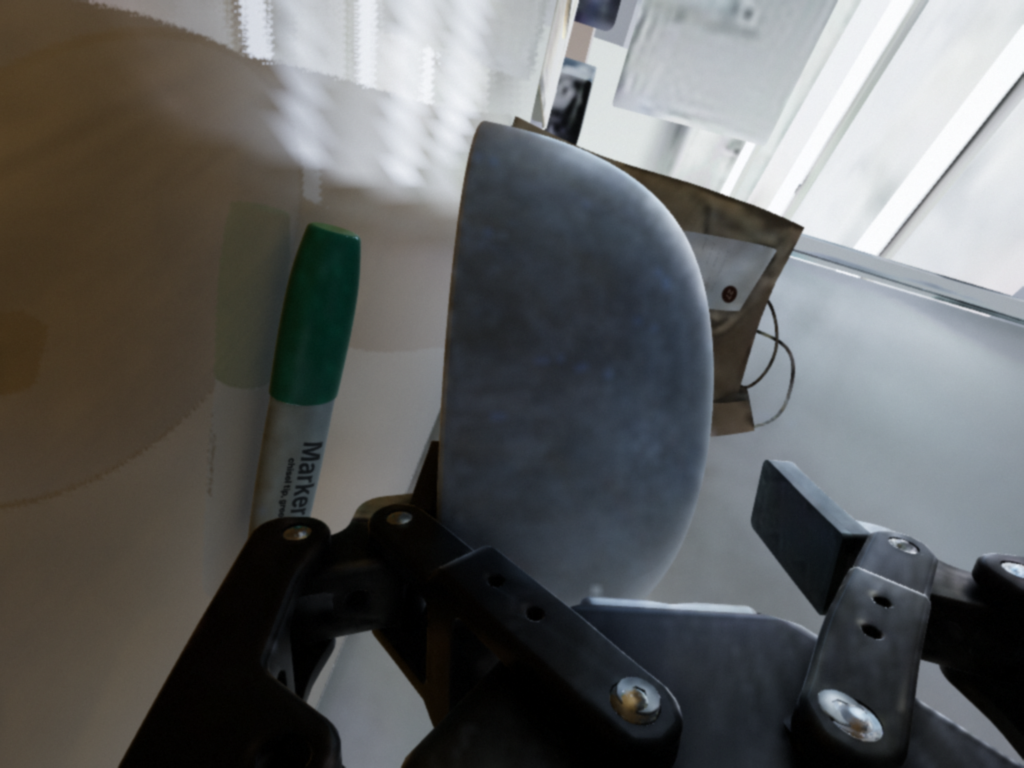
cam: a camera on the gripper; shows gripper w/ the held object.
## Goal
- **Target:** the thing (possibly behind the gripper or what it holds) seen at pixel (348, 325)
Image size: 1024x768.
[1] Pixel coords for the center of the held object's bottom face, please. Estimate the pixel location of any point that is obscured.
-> (471, 391)
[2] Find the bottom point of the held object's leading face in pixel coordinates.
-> (454, 636)
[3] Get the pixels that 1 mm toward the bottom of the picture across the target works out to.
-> 3.3
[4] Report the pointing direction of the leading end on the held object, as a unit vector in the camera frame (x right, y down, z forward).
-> [-1.00, -0.07, 0.00]
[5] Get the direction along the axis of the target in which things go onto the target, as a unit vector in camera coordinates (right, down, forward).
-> [-0.96, -0.29, 0.00]
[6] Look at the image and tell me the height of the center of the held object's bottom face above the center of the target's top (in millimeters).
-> 40.2
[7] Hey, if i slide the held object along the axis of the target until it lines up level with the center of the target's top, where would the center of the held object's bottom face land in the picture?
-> (364, 359)
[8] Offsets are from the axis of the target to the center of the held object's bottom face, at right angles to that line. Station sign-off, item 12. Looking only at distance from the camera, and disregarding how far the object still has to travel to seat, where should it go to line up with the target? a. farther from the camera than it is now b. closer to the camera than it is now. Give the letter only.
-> b
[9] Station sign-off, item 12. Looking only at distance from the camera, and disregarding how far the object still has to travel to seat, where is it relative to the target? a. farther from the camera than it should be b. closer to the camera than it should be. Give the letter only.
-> a
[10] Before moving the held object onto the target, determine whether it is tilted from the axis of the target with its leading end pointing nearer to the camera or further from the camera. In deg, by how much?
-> 0.1 deg nearer
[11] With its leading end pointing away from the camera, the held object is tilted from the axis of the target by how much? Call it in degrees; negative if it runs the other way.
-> -0.1
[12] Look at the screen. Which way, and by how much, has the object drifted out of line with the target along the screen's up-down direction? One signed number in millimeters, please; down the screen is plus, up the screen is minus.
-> +9.3 mm
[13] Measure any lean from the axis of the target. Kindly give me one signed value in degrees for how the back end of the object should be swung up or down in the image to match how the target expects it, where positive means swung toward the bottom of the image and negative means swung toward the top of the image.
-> +12.9°
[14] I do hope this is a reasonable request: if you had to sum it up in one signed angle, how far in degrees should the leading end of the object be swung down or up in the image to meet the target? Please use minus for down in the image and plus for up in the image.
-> +12.9°
